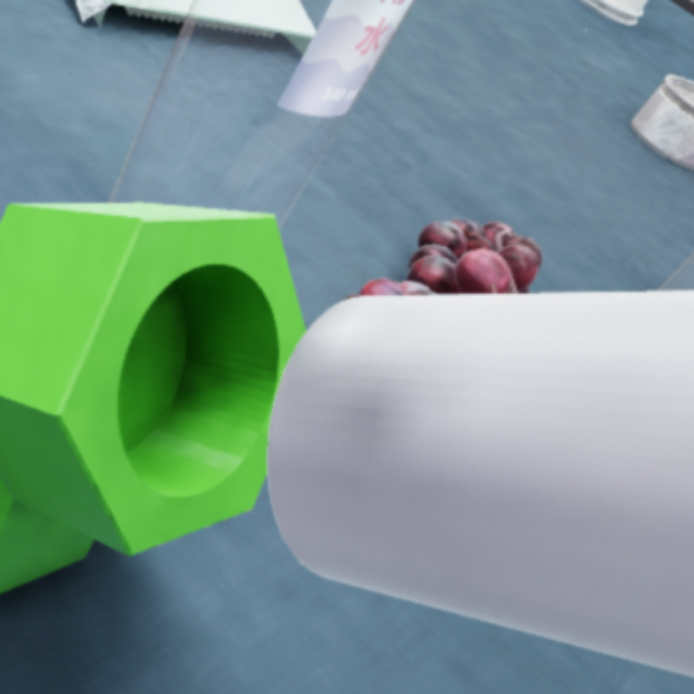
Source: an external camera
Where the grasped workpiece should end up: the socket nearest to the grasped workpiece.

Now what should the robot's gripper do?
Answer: Tilt the grasped workpiece's tail end 7.6° toward the bottom of the picture and 3.8° away from the viewer, pivoting on its leading end. Move the grasped workpiece 2.0 mm toward the top of the picture and 6.6 mm away from the viewer. Then push it straight in.
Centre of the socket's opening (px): [205, 383]
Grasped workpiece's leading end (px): [353, 439]
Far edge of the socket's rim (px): [271, 403]
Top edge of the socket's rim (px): [238, 268]
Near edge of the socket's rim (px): [123, 360]
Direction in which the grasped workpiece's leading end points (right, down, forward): [-0.68, -0.11, 0.73]
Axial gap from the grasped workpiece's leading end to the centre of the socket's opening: 34.0 mm
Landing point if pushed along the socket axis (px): [176, 388]
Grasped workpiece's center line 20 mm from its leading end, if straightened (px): [494, 479]
